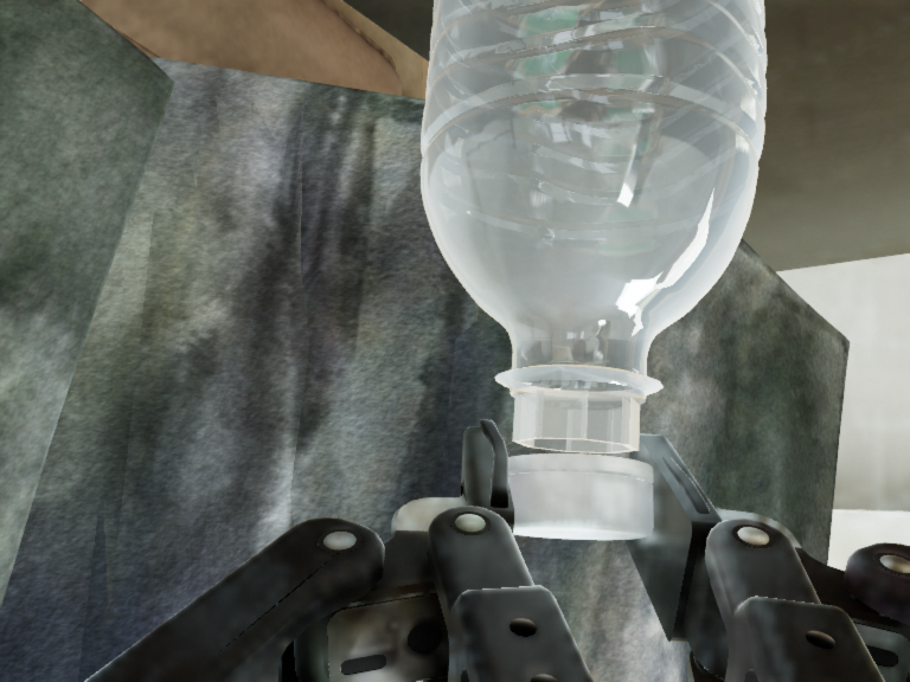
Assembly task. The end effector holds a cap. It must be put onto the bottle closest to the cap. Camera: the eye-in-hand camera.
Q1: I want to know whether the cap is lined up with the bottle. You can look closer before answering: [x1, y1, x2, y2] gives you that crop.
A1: [440, 320, 700, 580]
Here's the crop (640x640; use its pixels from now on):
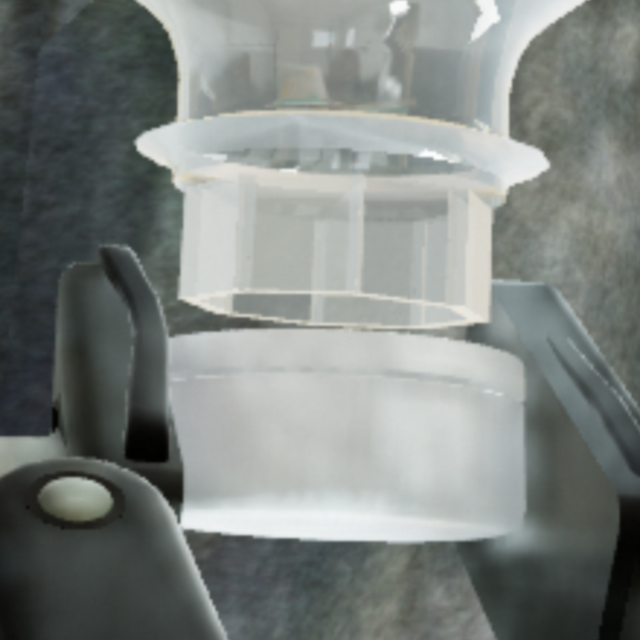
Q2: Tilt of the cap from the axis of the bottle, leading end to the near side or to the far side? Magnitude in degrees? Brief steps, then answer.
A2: If it were straight, the cap would be seen about 85° from end-on
It's seen about 81° from end-on
Its rear end leans 85 - 81 = 4° to the near side, so its leading end points to the far side
=> far side, 4 degrees
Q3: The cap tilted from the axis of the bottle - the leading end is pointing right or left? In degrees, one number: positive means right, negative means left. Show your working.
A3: Leading end at (327, 360)
10 mm back along its center line: (325, 496)
If it were straight, that would be at (321, 496)
The difference has a component of 4.4 px right
At about 13.81 px/mm, that's 4.4 / 13.81 = 0.3 mm
Its rear end leans asin(0.3 / 10) = 2° that way, so its leading end points left
=> -2
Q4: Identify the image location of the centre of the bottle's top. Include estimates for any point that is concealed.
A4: (334, 310)
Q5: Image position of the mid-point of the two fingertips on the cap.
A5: (294, 383)
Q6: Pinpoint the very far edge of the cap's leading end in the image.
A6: (326, 386)
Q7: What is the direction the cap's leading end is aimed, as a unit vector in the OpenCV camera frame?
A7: [0.05, -0.96, 0.29]
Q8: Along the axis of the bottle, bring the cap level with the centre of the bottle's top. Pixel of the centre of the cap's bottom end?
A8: (329, 307)
